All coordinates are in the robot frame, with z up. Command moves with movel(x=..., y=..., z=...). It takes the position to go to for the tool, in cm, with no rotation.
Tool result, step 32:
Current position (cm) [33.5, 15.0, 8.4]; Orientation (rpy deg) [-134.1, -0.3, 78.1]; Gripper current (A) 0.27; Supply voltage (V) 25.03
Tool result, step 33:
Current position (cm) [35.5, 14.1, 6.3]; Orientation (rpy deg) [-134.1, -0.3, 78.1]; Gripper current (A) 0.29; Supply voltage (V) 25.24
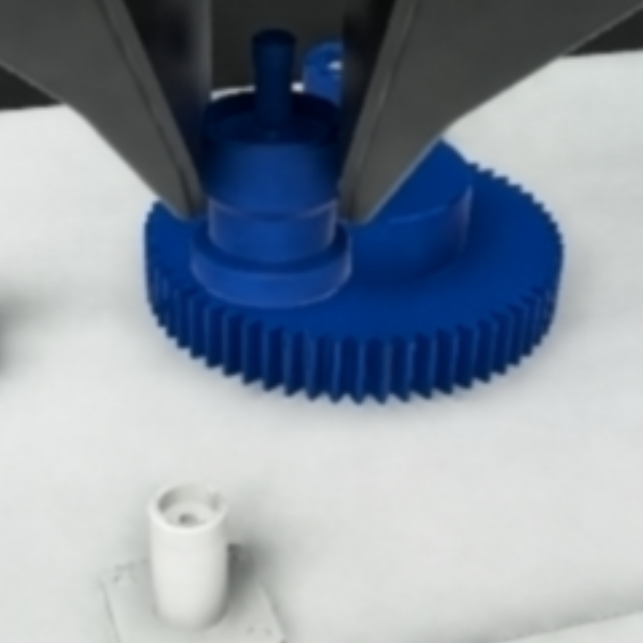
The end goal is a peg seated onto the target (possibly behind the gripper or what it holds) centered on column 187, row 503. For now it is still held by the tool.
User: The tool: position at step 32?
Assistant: [33.5, 15.0, 8.4]
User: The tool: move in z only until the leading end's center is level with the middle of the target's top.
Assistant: movel(x=35.5, y=14.1, z=3.1)
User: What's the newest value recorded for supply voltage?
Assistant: 25.24 V
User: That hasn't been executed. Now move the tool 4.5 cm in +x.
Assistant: movel(x=40.0, y=14.1, z=6.3)
